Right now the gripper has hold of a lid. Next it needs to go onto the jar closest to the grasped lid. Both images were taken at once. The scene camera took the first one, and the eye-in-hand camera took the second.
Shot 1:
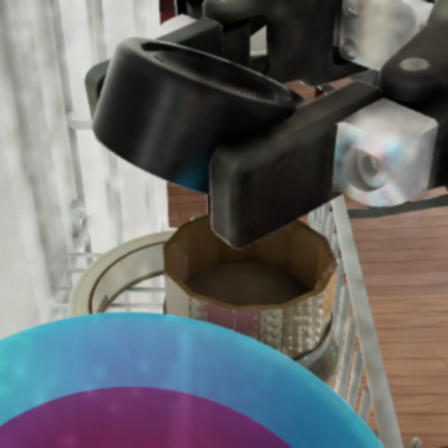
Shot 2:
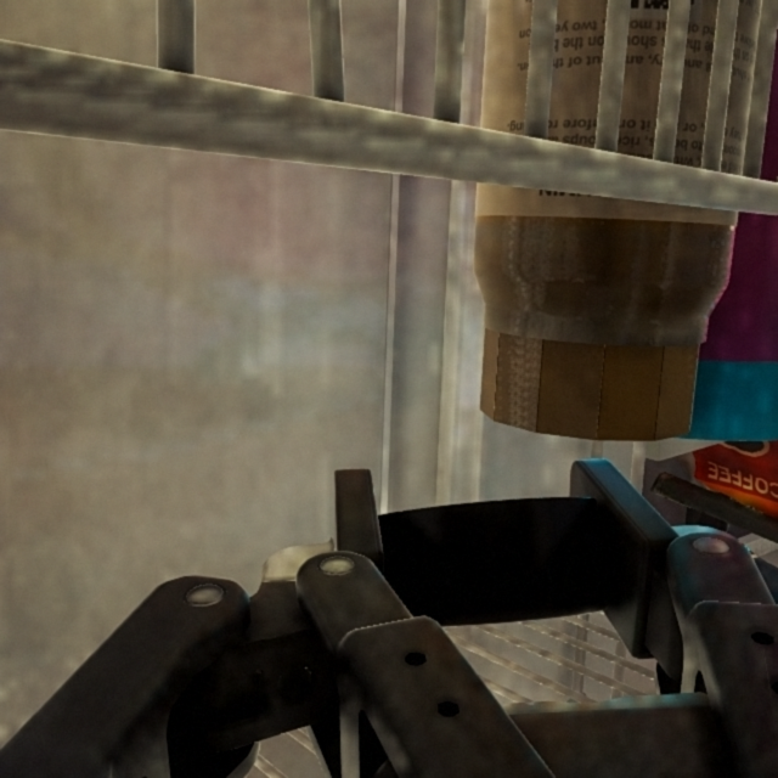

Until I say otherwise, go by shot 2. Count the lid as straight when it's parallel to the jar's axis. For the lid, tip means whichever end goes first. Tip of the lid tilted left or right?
Left
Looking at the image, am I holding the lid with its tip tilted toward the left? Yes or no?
Yes
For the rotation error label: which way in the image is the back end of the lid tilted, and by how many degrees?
Right, 11.1°
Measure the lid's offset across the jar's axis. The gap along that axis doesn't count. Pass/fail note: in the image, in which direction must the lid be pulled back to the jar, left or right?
Right
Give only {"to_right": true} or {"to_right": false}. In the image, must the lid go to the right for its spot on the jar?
{"to_right": true}
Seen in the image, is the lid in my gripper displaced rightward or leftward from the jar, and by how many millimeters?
Leftward, 18 mm
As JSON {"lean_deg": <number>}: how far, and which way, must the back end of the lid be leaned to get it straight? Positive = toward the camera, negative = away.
{"lean_deg": -22.2}
